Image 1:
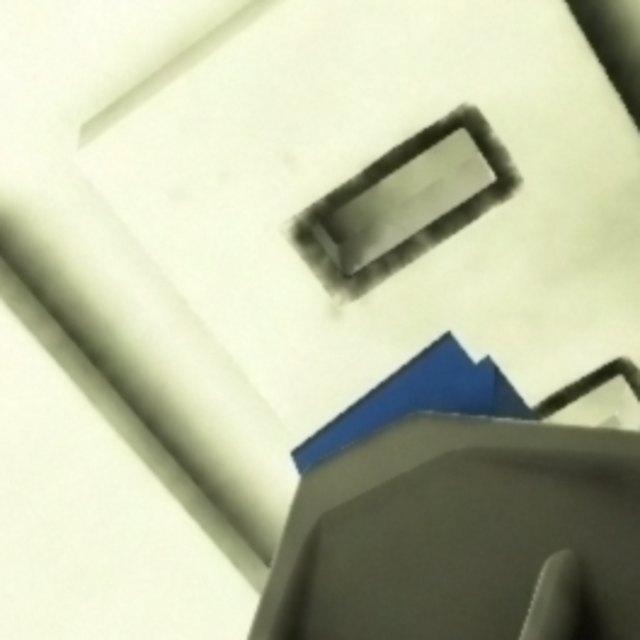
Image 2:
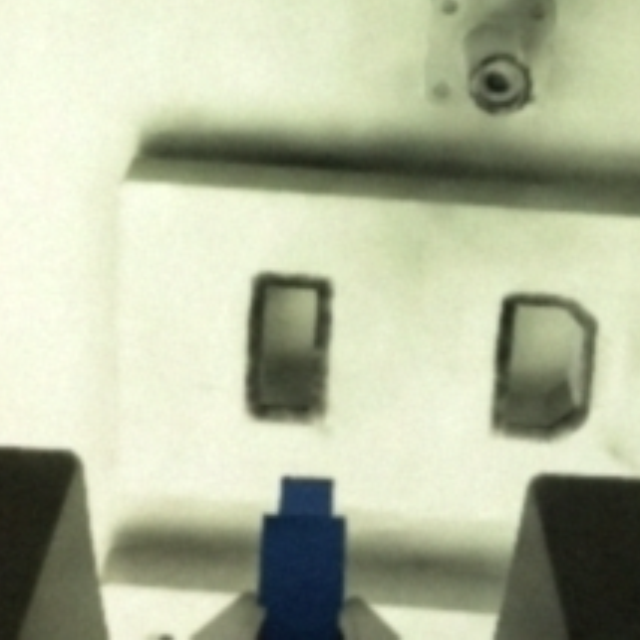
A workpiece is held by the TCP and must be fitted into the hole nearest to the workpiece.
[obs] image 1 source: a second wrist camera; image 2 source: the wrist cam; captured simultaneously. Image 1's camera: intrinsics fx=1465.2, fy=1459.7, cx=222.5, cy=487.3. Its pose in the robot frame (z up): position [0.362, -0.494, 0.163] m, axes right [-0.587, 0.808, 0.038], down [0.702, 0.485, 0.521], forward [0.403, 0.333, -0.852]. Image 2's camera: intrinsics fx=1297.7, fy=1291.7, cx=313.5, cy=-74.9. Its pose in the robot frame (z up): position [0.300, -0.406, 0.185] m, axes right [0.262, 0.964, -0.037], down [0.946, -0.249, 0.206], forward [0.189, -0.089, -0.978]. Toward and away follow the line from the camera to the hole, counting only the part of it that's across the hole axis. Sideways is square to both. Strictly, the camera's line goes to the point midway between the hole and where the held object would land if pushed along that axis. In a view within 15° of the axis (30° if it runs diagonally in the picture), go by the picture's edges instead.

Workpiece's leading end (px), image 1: (387, 415)
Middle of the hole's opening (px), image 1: (403, 205)
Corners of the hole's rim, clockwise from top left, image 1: (307, 229), (463, 124), (499, 182), (346, 282)
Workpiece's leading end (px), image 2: (306, 548)
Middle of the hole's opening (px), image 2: (287, 349)
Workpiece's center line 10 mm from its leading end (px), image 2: (303, 597)
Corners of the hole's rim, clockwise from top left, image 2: (264, 285), (318, 289), (310, 411), (258, 407)
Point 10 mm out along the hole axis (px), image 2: (283, 387)
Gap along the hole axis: 2.97 cm
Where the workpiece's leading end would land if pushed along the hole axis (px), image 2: (315, 410)
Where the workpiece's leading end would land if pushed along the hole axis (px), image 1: (351, 285)

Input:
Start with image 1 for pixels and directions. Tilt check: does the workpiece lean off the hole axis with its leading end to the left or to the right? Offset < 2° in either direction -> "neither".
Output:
Left

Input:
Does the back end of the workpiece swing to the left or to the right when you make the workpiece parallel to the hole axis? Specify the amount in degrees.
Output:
Left, 7°

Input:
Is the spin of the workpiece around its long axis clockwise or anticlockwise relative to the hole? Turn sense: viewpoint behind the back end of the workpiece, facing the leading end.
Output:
Anticlockwise

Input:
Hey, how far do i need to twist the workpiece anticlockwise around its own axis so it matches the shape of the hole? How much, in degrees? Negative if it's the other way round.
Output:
-3

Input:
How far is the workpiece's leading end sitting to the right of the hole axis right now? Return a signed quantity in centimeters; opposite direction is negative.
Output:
-0.80

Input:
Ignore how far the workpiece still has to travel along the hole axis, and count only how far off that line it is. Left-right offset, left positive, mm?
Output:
8.0 mm

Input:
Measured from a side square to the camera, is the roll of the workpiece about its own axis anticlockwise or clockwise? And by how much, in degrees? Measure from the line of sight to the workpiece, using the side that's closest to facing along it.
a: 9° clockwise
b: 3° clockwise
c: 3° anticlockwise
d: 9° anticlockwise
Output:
d

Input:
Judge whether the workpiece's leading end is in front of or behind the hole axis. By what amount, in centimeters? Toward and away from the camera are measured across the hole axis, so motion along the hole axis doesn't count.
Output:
Behind, 0.68 cm
